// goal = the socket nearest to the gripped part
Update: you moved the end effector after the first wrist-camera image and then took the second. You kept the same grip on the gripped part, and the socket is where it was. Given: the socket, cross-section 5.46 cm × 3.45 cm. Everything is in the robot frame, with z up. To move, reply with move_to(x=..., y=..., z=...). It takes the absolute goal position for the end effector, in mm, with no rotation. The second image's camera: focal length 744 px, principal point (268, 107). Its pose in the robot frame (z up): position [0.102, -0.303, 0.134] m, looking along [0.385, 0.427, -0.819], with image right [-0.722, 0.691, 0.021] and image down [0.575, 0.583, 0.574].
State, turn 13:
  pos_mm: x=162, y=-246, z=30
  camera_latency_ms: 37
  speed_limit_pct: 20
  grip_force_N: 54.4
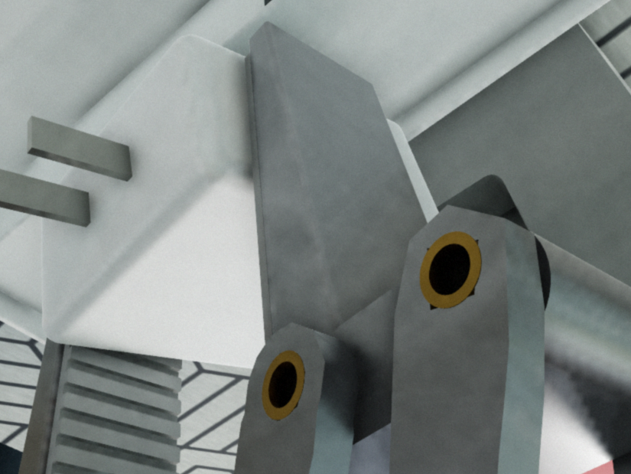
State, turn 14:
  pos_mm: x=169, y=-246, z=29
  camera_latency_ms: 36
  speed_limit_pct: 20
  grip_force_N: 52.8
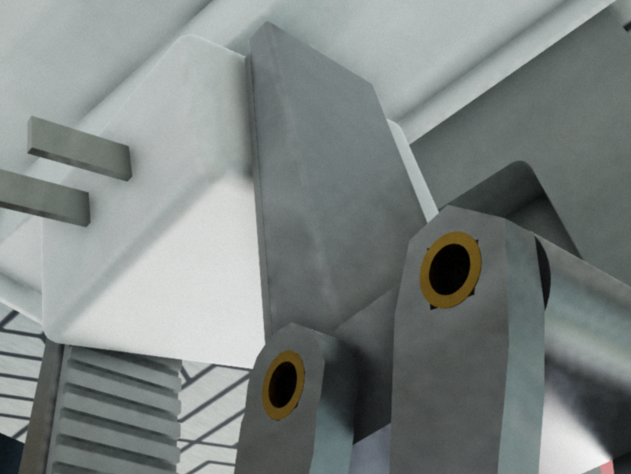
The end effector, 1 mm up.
move_to(x=169, y=-246, z=30)
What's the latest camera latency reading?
36 ms
